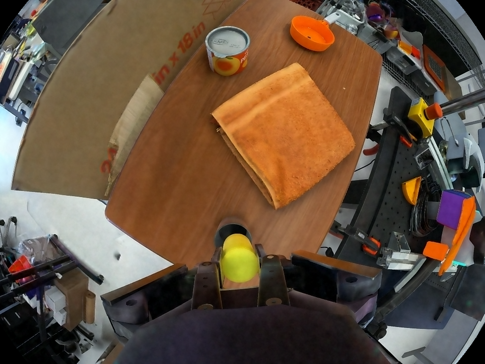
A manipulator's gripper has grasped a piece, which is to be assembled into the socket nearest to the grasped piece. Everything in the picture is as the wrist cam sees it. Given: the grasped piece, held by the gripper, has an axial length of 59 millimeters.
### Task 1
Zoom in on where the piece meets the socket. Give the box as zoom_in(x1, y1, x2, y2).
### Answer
zoom_in(180, 200, 280, 300)
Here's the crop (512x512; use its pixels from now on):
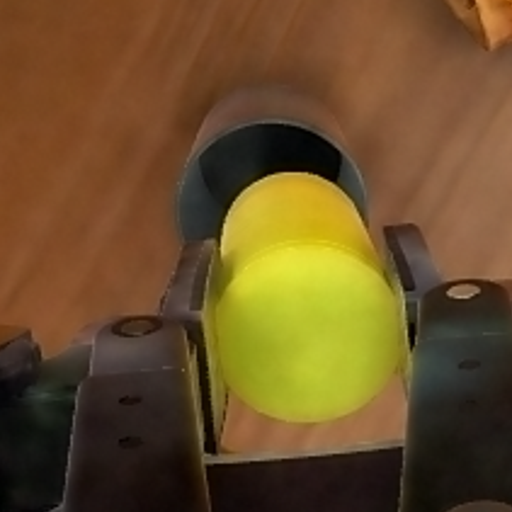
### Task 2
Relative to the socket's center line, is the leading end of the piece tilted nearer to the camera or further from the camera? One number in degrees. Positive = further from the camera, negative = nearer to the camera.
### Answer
2
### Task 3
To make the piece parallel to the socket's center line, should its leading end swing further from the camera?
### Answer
no
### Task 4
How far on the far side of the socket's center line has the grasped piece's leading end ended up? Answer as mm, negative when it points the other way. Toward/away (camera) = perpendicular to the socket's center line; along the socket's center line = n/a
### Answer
2
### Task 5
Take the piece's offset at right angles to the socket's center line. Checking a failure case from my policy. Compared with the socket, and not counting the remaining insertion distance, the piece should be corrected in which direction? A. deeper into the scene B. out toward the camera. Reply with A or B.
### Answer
B
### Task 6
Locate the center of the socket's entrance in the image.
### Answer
[271, 213]
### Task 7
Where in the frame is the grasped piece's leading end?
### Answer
[292, 239]
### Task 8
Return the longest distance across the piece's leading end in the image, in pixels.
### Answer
141 px
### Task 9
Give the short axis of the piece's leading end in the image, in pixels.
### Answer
133 px
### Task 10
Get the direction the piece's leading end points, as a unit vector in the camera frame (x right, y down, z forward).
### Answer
[-0.07, 0.07, 1.00]
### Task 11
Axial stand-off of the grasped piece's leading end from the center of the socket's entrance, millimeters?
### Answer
15 mm
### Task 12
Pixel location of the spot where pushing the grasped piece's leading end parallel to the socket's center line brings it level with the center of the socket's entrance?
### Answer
[290, 220]
